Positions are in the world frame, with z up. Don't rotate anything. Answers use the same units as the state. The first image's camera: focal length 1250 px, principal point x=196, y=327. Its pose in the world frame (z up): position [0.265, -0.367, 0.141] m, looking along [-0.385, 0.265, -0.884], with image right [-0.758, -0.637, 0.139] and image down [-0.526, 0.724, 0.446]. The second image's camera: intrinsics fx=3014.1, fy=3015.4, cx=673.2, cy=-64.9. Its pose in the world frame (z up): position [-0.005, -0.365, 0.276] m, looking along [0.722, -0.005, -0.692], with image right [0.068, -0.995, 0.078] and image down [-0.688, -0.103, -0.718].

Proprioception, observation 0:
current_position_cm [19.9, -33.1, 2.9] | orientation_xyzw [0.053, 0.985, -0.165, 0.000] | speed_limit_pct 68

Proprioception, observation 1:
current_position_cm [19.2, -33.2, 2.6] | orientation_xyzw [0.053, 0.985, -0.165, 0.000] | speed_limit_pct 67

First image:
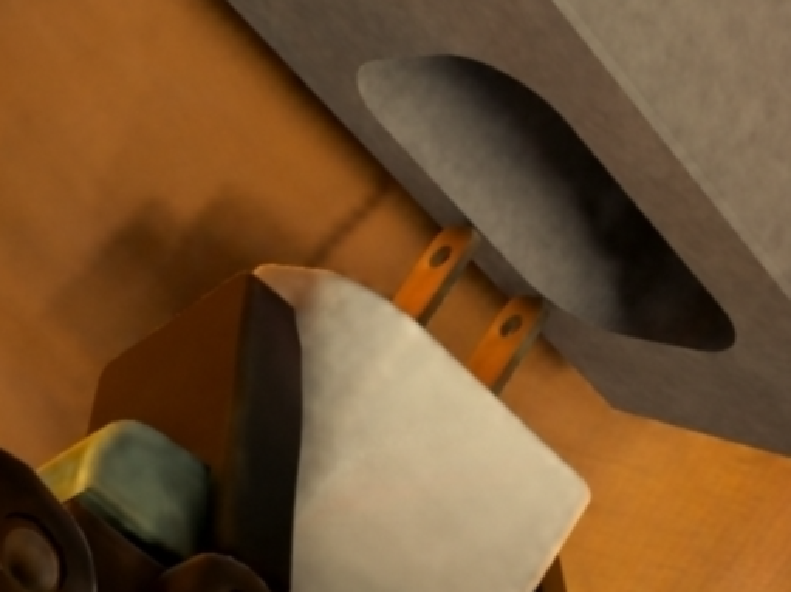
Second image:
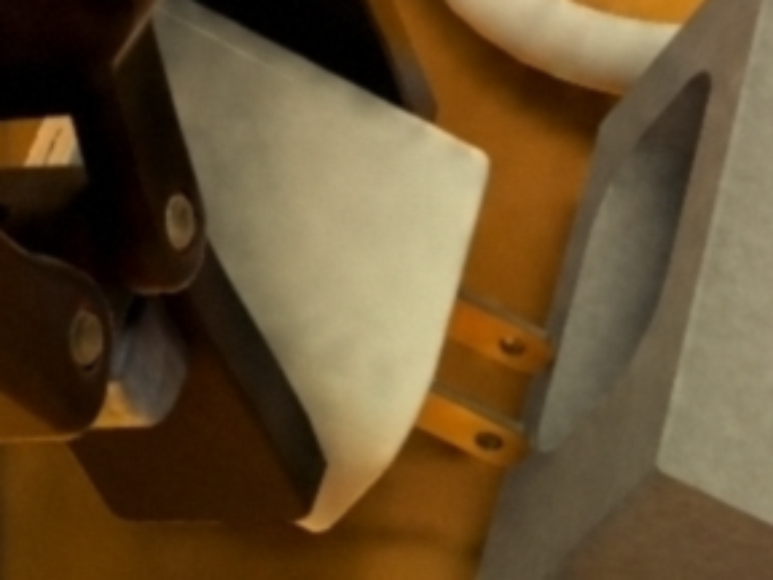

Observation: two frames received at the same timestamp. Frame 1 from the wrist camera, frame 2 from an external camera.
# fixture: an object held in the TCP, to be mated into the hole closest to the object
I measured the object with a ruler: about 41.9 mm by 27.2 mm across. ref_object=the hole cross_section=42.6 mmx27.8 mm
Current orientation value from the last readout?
[0.053, 0.985, -0.165, 0.000]
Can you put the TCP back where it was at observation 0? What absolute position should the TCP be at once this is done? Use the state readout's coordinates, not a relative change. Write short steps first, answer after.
Now at [19.2, -33.2, 2.6]
Move by [0.7, 0.1, 0.3]
x: 19.2 + 0.7 = 19.9
y: -33.2 + 0.1 = -33.1
z: 2.6 + 0.3 = 2.9
Final answer: [19.9, -33.1, 2.9]
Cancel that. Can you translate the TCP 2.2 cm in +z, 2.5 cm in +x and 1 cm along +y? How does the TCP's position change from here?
[2.5, 1.0, 2.2]
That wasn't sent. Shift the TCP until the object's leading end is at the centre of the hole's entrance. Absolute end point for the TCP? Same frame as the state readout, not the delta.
[20.2, -34.0, 4.0]
